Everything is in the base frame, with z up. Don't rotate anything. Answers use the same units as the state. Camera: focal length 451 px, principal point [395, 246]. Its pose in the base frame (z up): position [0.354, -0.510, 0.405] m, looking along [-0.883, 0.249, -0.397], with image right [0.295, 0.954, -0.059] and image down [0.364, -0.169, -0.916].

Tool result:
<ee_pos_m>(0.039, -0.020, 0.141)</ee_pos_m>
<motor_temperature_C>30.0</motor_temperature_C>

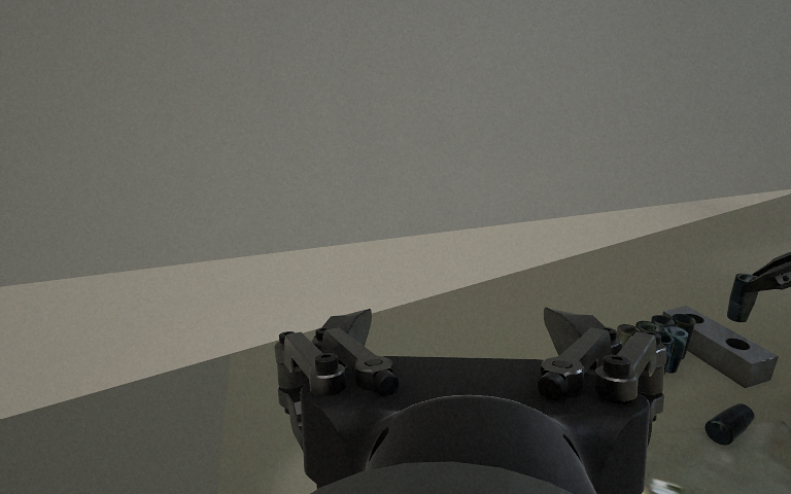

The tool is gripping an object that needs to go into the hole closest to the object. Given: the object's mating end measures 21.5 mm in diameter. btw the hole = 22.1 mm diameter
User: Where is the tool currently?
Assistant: (0.039, -0.020, 0.141)
